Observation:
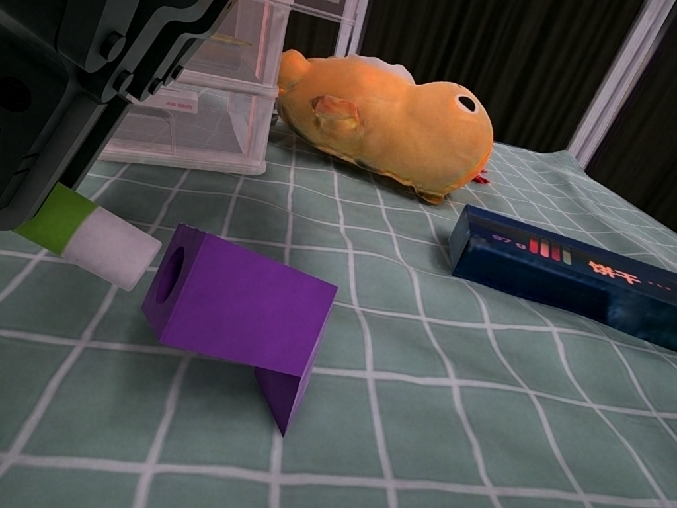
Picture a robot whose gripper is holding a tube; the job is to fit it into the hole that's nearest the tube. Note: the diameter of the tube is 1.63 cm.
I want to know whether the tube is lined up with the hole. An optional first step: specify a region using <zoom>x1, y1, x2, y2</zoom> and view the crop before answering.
<zoom>0, 90, 290, 380</zoom>
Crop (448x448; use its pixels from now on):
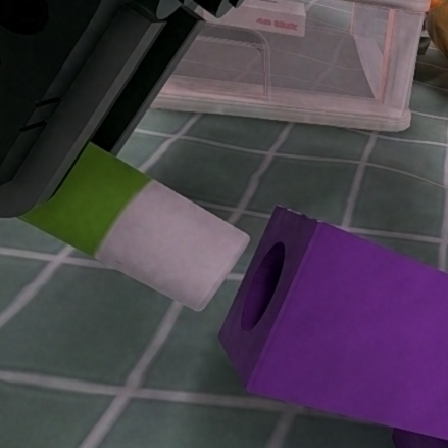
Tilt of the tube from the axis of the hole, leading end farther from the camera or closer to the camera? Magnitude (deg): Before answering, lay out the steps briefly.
If it were straight, the tube would be seen about 79° from end-on
It's seen about 89° from end-on
Its rear end leans 89 - 79 = 10° farther from the camera, so its leading end points closer to the camera
Answer: 10° closer
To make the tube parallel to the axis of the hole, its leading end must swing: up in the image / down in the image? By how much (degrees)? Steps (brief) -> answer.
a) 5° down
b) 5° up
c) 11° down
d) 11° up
Leading end at (226, 274)
20 mm back along its center line: (118, 214)
If it were straight, that would be at (105, 233)
The difference has a component of 22.9 px up in the image
At about 6.0 px/mm, that's 22.9 / 6.0 = 3.8 mm
Its rear end leans asin(3.8 / 20) = 11° that way, so its leading end points down in the image
Answer: d
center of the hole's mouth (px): (262, 286)
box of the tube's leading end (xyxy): [200, 237, 252, 313]
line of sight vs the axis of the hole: 76°
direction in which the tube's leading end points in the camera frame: [0.76, 0.53, 0.37]
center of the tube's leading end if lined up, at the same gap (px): (226, 274)
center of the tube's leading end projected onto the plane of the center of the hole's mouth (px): (262, 286)
